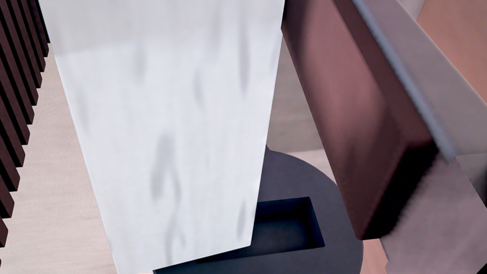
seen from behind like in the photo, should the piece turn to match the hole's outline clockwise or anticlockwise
clockwise
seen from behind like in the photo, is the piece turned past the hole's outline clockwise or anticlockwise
anticlockwise
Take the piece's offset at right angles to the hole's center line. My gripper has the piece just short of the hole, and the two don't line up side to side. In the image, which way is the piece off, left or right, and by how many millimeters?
Left, 25.7 mm
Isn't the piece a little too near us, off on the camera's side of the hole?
Yes
